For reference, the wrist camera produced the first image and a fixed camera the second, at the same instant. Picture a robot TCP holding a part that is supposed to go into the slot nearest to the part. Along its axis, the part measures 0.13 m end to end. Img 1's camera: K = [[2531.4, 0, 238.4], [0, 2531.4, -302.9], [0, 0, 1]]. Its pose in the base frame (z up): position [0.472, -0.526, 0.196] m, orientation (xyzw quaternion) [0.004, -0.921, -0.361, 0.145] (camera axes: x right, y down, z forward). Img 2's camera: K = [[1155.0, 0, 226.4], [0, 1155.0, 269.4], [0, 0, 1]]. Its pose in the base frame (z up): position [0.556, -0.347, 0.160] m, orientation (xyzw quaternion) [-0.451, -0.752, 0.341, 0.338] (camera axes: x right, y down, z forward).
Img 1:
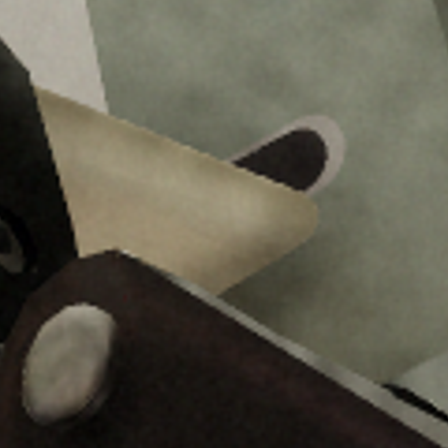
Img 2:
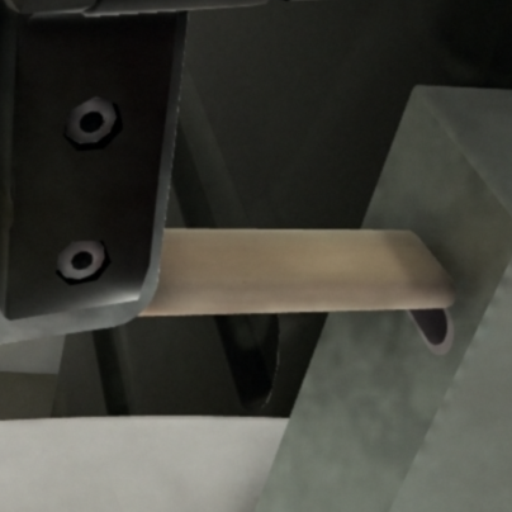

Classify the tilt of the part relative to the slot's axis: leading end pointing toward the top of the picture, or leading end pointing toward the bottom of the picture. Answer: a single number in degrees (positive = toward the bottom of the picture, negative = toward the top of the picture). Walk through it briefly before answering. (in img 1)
Leading end at [257, 249]
20 mm back along its center line: [103, 193]
If it were straight, that would be at [118, 157]
The difference has a component of 38.6 px toward the bottom of the picture
At about 13.28 px/mm, that's 38.6 / 13.28 = 2.9 mm
Its back end leans asin(2.9 / 20) = 8° that way, so its leading end points toward the top of the picture
Answer: -8
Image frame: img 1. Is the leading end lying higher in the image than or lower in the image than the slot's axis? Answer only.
Lower
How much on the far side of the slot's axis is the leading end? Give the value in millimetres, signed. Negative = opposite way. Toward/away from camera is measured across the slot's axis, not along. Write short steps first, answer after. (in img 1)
Img 1: leading end at [257, 249], slot at [252, 185]
Img 2: leading end at [431, 268], slot at [421, 302]
Let g be the gap along the axis, d the offset away from img 1's camera, and s the offset downward in img 1
s ≈ 4.1 mm
In img 1 it looks -3.2 mm out along the axis: 0.64 g + 0.77 d - 0.01 s = -3.2
In img 2 it looks -4.6 mm across the axis (down is positive): 0.99 d + 0.12 s = -4.6
Solving: g = 1.3 mm, d = -5.1 mm
Answer: -5.1
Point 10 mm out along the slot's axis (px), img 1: [186, 139]
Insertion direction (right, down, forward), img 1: [0.54, 0.50, 0.68]
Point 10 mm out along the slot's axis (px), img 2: [357, 304]
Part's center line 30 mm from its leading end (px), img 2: [240, 268]
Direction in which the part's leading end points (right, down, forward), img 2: [0.86, 0.00, 0.50]
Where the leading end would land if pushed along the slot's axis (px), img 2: [438, 268]
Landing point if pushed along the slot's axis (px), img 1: [264, 254]
